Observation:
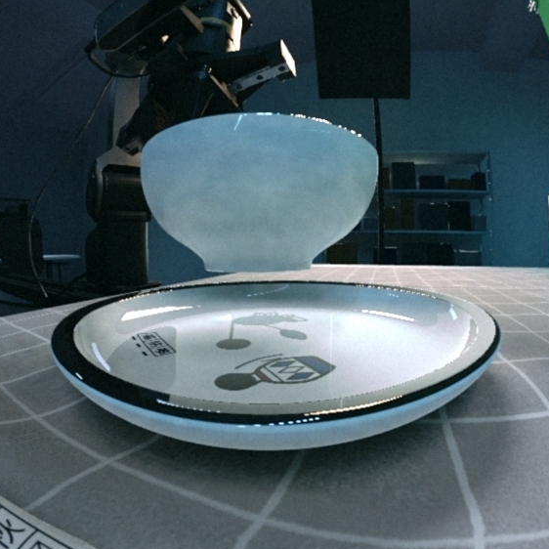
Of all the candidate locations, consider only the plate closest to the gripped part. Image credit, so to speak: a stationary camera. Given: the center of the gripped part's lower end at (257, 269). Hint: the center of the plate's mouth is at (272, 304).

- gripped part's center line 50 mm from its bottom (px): (259, 166)
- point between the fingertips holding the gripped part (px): (176, 201)
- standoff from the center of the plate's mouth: 15.7 mm
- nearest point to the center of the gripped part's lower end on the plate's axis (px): (272, 270)
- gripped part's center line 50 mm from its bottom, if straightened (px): (258, 166)

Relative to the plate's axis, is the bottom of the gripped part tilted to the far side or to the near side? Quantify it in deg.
near side, 1°

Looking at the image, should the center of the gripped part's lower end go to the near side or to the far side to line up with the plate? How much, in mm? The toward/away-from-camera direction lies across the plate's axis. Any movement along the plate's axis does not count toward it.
Unclear from this view: probably between 14.0 mm to the near side and 4.0 mm to the near side. A closer look or another angle would help.
